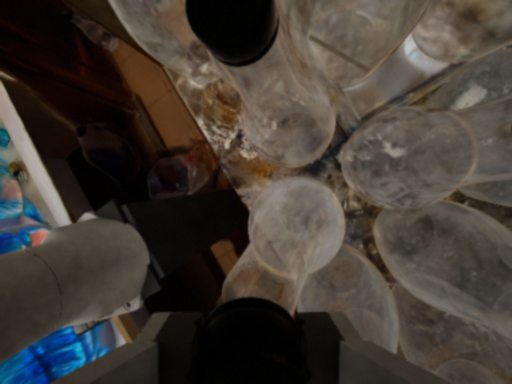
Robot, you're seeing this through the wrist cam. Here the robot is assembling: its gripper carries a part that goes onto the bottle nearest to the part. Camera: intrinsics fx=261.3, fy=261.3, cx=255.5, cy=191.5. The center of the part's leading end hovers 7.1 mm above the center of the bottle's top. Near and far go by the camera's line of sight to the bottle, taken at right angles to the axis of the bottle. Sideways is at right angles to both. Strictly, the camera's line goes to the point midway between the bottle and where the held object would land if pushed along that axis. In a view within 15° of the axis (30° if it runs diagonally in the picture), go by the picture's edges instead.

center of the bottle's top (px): [249, 314]
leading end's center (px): [249, 335]
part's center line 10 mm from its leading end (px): [249, 365]
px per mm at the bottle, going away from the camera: 2.7
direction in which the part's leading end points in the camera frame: [-0.02, -0.32, 0.95]
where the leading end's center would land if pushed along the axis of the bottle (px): [254, 323]
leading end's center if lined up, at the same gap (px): [243, 326]
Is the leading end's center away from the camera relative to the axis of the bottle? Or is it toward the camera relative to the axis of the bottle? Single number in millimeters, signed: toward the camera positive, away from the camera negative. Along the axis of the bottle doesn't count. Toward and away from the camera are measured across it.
-1.6
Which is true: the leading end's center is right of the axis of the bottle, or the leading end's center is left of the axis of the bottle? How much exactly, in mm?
right, 3.0 mm
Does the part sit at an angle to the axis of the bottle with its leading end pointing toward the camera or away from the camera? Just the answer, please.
toward
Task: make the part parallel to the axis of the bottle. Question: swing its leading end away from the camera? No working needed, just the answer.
yes
